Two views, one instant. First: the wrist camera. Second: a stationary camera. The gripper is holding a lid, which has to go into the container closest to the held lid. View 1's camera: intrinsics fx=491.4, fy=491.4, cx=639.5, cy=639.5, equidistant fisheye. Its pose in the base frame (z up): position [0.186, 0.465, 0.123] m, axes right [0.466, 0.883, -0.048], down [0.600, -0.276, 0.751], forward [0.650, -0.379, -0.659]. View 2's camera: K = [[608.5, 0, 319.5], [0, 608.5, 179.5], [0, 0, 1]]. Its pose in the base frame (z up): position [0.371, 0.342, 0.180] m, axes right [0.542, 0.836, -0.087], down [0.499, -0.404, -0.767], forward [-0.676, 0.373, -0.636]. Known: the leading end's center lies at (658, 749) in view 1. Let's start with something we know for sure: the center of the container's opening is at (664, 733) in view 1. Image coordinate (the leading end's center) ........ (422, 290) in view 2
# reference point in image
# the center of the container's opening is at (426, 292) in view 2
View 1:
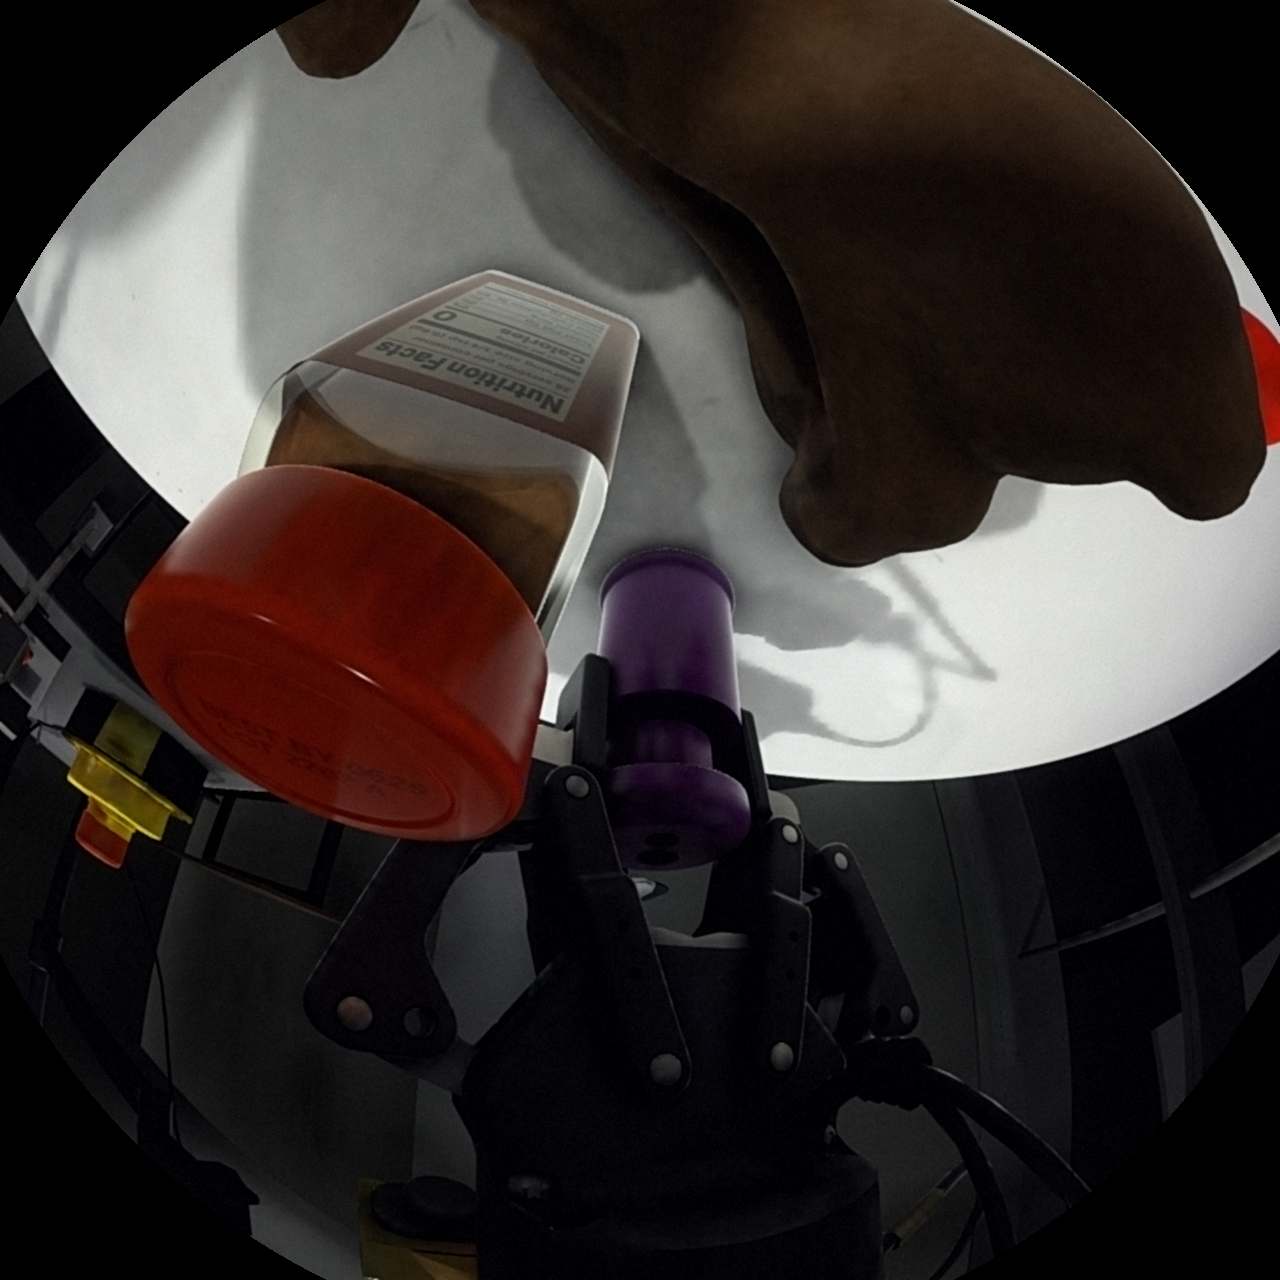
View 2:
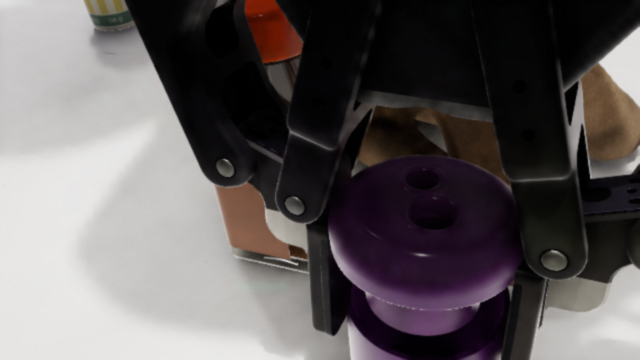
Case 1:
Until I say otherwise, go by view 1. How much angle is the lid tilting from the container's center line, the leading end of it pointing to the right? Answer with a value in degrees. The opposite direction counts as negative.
-2

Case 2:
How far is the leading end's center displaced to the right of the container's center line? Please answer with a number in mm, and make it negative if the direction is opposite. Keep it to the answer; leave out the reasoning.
-1.7

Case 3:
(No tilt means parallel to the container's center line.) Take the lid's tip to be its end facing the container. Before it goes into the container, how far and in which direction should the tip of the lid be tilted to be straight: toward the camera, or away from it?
3° toward the camera

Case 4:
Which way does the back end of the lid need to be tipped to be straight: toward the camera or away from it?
The back end needs to be tipped away from the camera.

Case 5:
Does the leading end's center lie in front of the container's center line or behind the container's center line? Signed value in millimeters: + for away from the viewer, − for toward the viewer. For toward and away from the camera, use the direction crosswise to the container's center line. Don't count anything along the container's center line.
2.3

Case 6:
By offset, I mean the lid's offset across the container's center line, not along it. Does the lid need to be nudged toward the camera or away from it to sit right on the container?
Toward it
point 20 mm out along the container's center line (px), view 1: (663, 800)
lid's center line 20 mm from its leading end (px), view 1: (659, 814)
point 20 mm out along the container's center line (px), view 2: (428, 238)
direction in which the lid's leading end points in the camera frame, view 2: [0.05, 0.81, 0.59]
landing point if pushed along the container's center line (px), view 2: (421, 299)
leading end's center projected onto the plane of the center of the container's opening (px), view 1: (658, 737)
